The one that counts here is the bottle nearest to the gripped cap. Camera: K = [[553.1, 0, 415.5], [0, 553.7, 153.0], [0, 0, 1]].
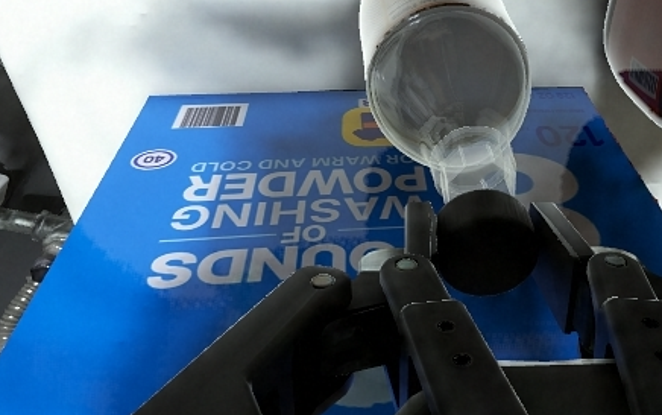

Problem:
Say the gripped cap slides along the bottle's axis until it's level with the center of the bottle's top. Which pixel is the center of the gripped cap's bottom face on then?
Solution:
[471, 196]
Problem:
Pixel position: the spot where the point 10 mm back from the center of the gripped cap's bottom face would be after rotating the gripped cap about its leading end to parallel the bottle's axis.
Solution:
[487, 255]
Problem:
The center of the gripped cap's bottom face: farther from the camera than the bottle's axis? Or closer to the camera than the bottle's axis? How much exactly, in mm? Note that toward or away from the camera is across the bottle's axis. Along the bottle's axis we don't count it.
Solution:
farther, 1.9 mm
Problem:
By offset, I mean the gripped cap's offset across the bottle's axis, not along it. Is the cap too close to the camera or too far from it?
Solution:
Too far
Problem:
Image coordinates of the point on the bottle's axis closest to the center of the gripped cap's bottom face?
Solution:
[490, 223]
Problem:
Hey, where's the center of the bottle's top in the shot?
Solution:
[480, 189]
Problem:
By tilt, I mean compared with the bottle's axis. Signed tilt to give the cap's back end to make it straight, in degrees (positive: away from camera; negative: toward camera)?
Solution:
+7.6°
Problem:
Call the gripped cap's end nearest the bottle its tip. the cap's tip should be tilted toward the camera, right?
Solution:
yes
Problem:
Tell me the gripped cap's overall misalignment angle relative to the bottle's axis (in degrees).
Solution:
7.6°
